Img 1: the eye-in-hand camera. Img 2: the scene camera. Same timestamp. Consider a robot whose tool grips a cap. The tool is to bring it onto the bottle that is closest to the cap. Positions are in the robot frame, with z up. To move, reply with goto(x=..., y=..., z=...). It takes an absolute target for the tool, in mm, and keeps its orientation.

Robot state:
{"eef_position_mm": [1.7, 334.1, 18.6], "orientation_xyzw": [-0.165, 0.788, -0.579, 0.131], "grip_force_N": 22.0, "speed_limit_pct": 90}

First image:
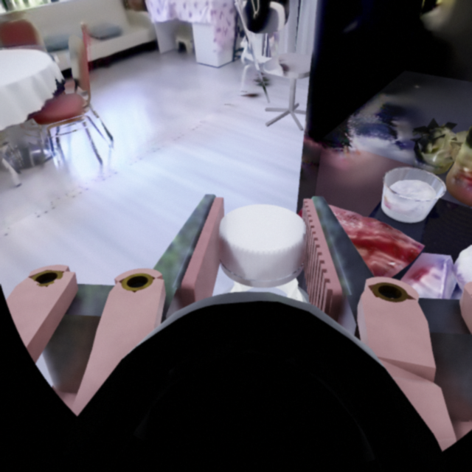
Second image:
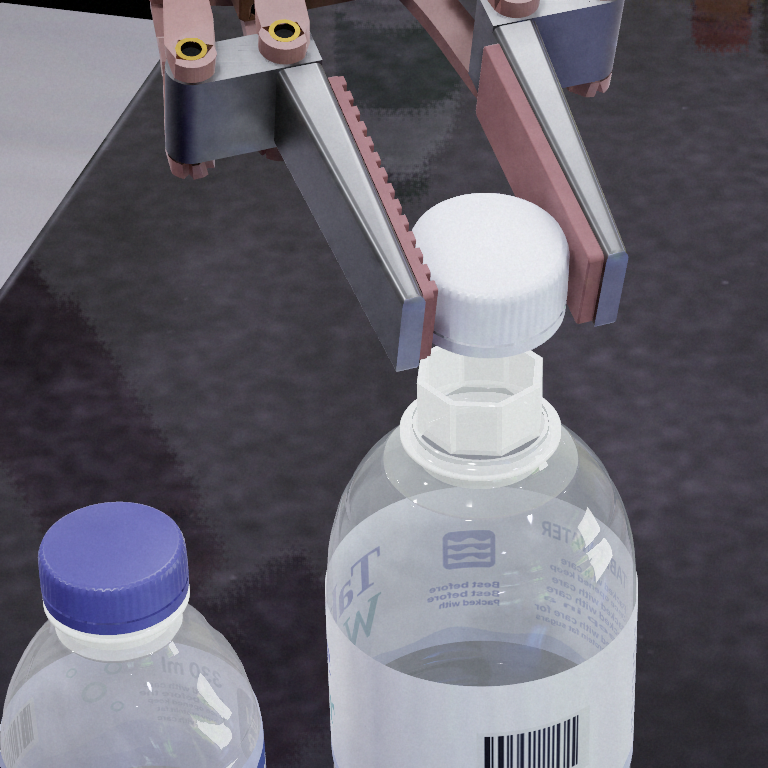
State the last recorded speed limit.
90%
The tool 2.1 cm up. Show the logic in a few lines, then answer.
Now at [1.7, 334.1, 18.6]
Move by [0.0, 0.0, 21.0]
x: 1.7 + 0.0 = 1.7
y: 334.1 + 0.0 = 334.1
z: 18.6 + 21.0 = 39.6
So: goto(x=1.7, y=334.1, z=39.6)
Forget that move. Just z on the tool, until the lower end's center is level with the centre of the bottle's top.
goto(x=1.7, y=334.1, z=4.4)
